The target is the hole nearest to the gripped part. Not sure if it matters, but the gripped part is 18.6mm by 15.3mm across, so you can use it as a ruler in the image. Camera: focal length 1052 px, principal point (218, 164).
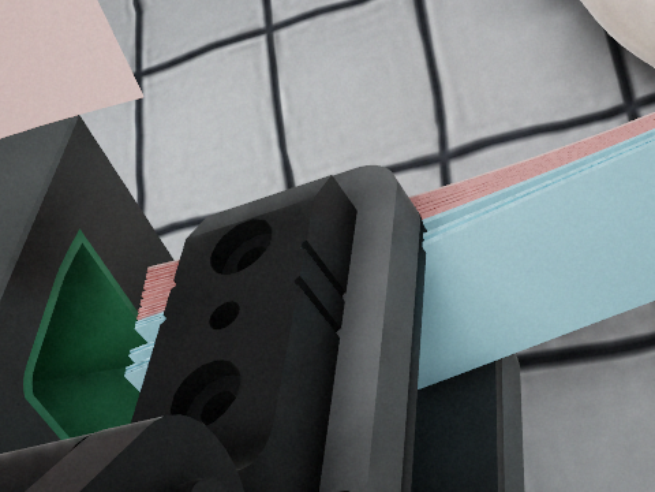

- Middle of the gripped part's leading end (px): (176, 365)
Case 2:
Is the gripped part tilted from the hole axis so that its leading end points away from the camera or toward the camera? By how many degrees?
Away, 3°
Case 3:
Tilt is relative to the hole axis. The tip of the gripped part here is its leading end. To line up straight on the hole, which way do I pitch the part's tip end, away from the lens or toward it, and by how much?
Toward the lens, 3°
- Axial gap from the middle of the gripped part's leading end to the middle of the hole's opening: 7.9 mm
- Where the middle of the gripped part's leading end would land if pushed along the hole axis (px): (117, 374)
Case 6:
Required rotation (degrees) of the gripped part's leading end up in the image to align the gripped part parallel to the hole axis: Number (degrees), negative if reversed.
+8
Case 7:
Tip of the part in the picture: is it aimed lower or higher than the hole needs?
lower
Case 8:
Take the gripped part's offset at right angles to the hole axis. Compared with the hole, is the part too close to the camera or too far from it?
Too far
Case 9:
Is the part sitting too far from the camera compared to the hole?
Yes
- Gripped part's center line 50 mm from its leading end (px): (600, 223)
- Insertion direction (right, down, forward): [-0.89, 0.21, 0.40]
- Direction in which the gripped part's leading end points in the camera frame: [-0.84, 0.35, 0.41]
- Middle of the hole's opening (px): (106, 374)
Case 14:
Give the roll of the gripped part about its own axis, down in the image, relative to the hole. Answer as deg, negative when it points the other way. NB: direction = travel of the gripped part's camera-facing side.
0
